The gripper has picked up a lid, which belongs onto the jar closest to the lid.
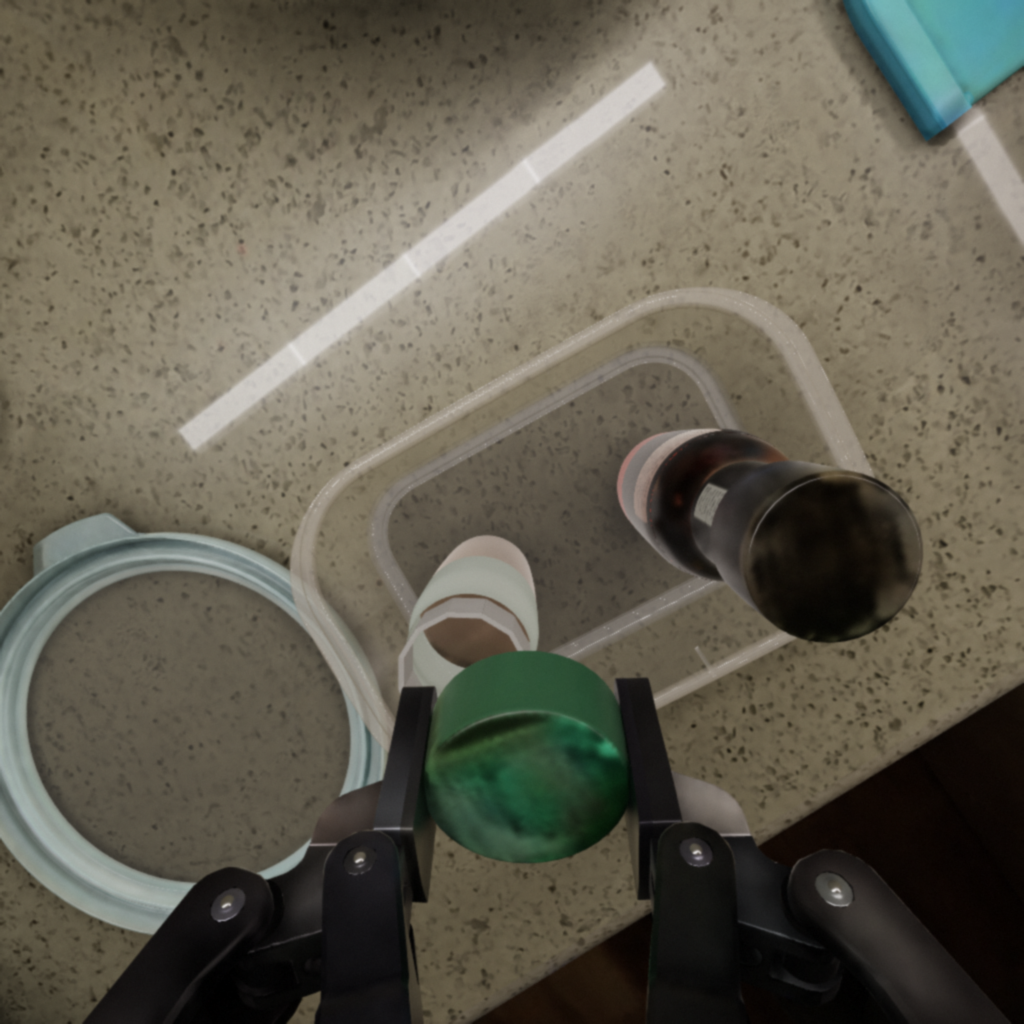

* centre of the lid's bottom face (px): [526, 727]
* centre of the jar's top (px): [463, 676]
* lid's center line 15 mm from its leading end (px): [526, 784]
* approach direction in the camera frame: [0.03, -0.14, 0.99]
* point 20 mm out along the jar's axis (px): [454, 708]
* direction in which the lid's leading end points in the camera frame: [0.02, -0.44, 0.90]
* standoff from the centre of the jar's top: 3.31 cm
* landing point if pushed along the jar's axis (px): [527, 669]
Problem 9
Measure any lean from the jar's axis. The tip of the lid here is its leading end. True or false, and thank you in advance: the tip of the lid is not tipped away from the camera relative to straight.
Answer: True
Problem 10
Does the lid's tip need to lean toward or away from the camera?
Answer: It needs to lean away from the camera.
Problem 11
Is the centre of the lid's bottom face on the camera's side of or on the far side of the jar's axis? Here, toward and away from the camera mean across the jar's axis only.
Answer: camera's side
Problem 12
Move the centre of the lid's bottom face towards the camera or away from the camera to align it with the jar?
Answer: away
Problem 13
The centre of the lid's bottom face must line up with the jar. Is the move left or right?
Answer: left
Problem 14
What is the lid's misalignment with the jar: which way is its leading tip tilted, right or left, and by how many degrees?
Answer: Left, 3 degrees
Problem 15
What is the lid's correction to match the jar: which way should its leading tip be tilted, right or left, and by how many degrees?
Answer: Right, 3 degrees
